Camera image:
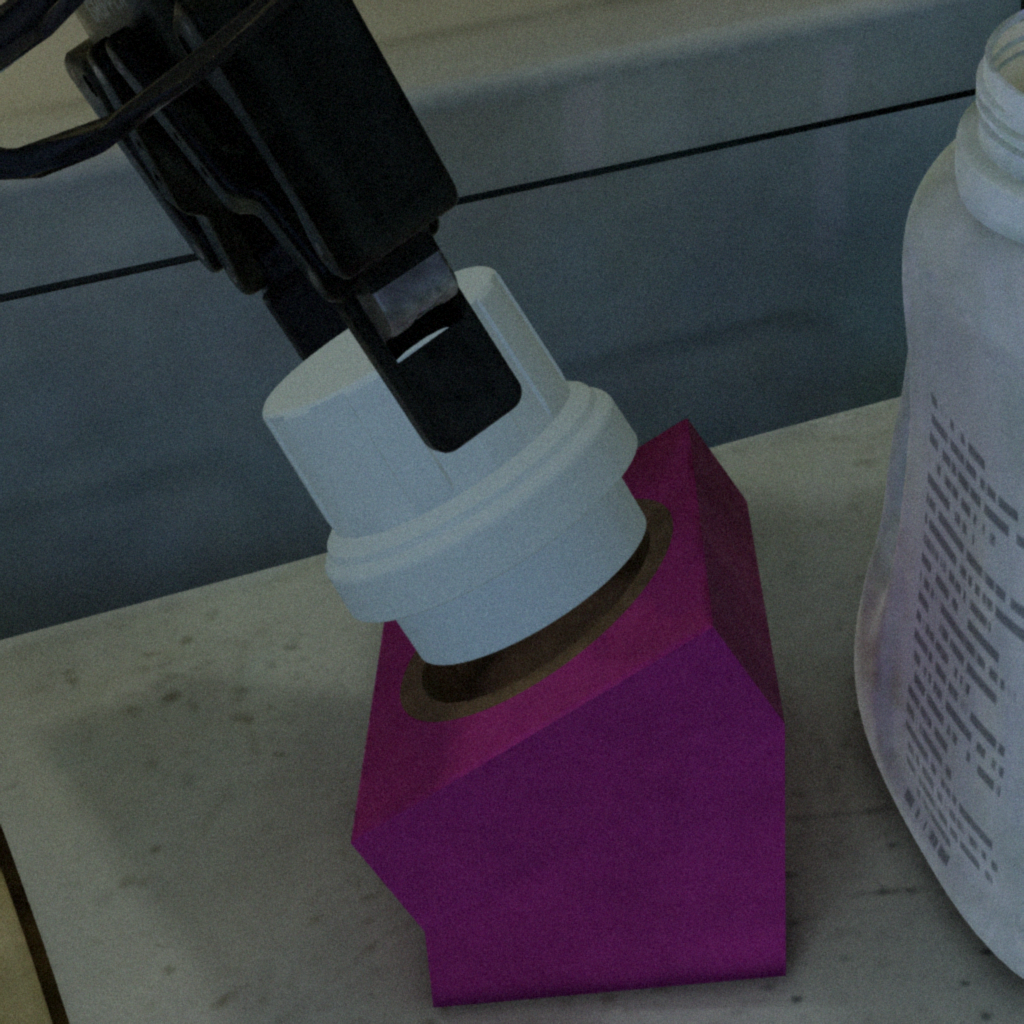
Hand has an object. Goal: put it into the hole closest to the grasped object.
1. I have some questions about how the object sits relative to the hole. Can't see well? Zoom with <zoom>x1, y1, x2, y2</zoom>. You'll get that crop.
<zoom>270, 380, 700, 810</zoom>
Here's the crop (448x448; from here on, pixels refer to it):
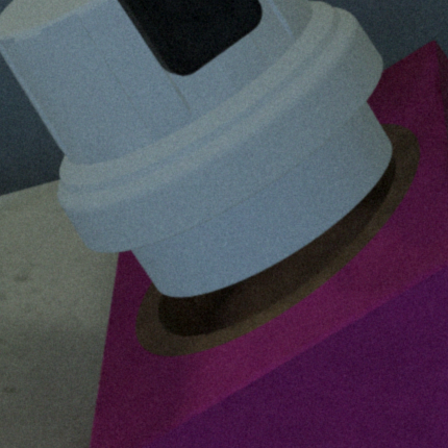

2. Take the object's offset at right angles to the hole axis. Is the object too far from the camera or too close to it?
Too far from the camera, by 1.7 mm.

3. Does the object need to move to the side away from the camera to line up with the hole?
No

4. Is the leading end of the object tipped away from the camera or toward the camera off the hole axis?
toward

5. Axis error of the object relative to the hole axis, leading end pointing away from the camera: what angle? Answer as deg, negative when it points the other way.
-3

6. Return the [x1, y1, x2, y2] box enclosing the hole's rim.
[158, 141, 396, 336]

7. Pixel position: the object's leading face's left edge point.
(157, 289)

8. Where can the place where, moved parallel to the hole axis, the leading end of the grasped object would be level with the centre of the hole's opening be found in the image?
(282, 227)

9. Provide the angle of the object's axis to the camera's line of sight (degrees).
72 degrees

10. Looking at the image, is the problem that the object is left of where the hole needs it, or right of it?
It's right of it.

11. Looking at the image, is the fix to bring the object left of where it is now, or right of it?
The fix is to bring it left.

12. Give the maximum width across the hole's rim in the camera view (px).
288 px

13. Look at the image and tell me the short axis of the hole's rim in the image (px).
105 px

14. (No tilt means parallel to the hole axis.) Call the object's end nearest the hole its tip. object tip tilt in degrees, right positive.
-5

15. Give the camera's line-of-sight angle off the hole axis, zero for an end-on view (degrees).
69 degrees

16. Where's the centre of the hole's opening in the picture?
(275, 236)

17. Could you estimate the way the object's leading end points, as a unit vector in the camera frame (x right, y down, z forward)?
[0.51, 0.81, 0.28]

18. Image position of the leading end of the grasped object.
(273, 214)
